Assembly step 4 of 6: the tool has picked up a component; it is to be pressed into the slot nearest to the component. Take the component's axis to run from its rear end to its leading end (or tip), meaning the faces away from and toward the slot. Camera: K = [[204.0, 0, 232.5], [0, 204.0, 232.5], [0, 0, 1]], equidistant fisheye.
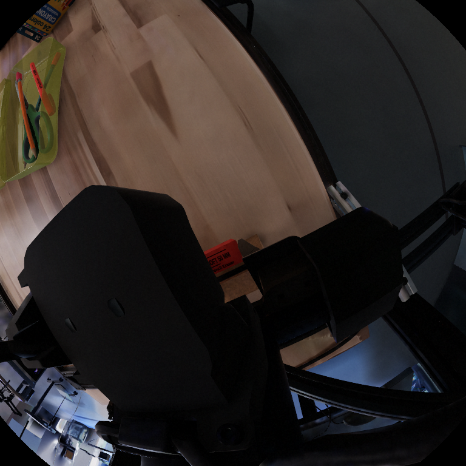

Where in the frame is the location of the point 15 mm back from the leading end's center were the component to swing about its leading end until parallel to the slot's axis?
(213, 254)
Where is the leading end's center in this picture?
(222, 268)
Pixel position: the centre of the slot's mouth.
(226, 275)
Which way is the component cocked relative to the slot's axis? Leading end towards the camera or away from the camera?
away
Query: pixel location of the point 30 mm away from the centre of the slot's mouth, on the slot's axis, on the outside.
(208, 246)
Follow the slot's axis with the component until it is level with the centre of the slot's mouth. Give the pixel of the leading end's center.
(226, 275)
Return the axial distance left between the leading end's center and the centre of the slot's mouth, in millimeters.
7
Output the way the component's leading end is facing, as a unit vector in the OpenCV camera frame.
[0.45, 0.83, 0.33]
